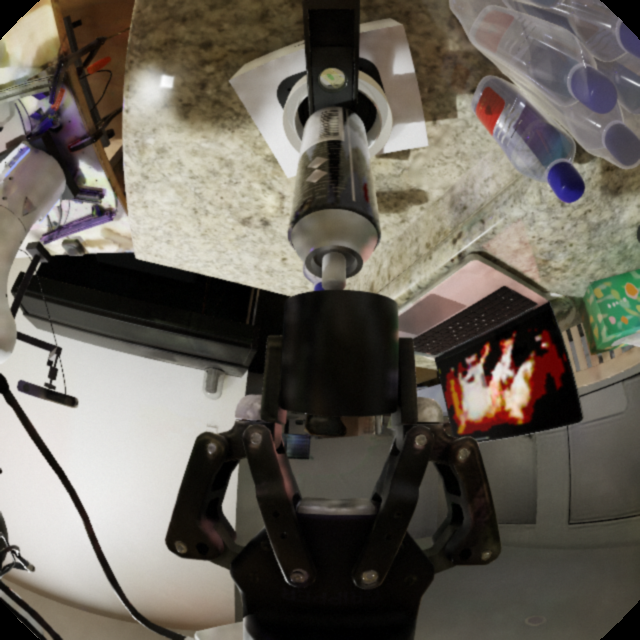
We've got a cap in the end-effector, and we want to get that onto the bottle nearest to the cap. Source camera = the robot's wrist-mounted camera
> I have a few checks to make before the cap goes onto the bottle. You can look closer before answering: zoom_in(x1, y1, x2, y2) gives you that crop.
zoom_in(260, 200, 450, 390)
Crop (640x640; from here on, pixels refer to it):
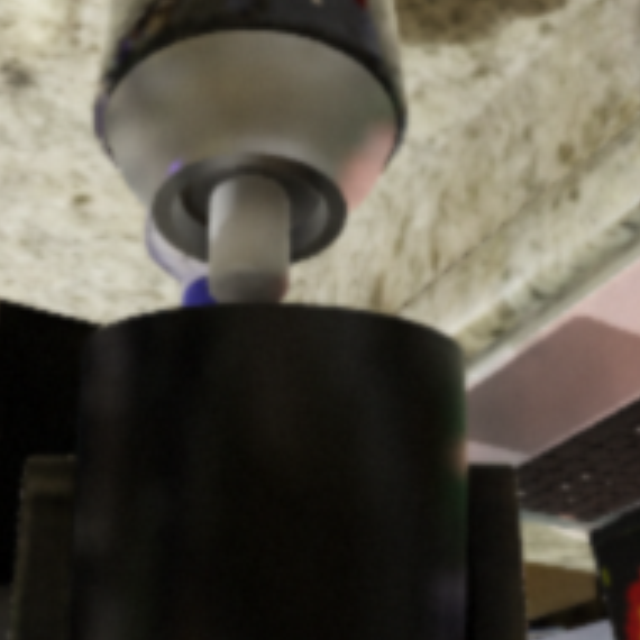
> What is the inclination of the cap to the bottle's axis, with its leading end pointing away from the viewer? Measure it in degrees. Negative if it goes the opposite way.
-14.4
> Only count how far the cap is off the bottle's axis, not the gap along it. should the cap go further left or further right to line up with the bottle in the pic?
further left
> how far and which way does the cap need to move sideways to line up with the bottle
3.8 mm left
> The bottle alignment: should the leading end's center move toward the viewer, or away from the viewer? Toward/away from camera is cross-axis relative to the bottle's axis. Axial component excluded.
Away
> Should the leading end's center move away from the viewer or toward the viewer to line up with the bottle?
Away
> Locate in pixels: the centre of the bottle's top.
[248, 292]
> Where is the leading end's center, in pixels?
[274, 358]
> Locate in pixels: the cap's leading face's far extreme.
[271, 398]
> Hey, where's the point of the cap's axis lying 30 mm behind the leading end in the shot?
[268, 582]
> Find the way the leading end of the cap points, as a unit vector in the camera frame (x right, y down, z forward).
[0.04, -0.98, 0.20]
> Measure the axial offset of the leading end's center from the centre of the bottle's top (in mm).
13.0 mm
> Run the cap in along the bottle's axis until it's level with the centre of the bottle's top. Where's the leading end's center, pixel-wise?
[274, 278]
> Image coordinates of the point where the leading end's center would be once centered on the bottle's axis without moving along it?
[246, 371]
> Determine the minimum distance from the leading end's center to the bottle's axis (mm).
5.4 mm
